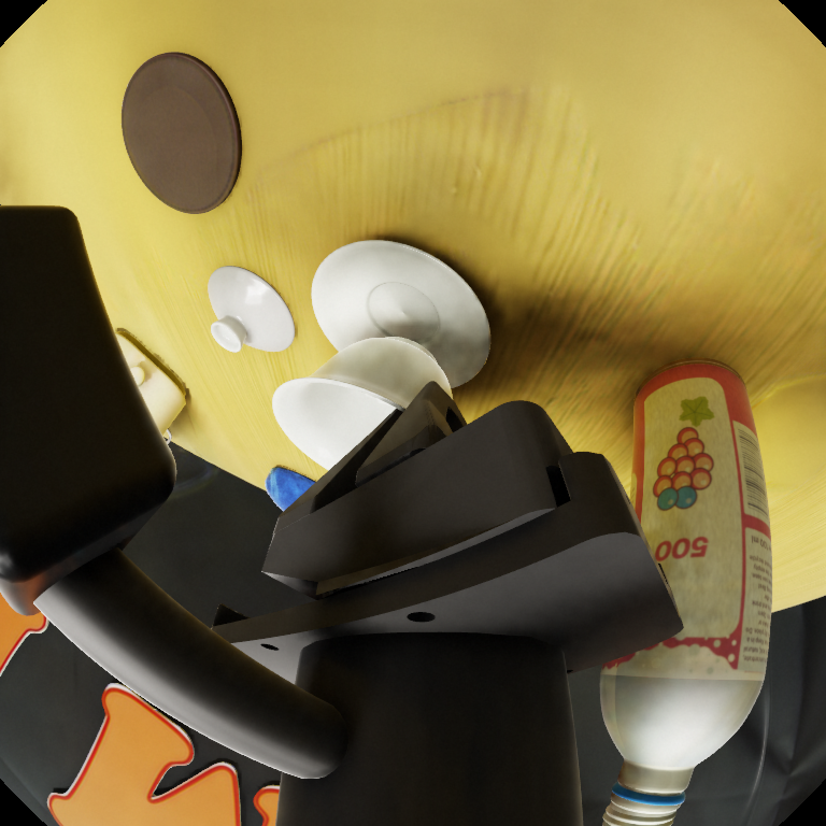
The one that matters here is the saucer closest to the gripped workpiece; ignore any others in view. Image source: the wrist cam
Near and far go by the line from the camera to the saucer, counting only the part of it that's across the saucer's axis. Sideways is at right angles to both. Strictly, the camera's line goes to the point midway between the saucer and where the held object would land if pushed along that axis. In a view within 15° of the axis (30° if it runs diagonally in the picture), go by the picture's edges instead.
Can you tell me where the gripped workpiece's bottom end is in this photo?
(404, 363)
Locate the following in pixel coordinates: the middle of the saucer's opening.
(394, 327)
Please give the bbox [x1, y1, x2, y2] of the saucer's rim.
[316, 248, 482, 387]
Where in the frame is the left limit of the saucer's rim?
(317, 285)
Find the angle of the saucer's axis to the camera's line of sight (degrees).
47°
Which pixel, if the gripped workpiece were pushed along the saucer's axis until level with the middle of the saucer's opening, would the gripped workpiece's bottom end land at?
(408, 355)
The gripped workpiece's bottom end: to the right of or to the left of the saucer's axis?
Right
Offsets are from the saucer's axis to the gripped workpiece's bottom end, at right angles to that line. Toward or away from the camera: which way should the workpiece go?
Toward the camera
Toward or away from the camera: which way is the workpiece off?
Away from the camera
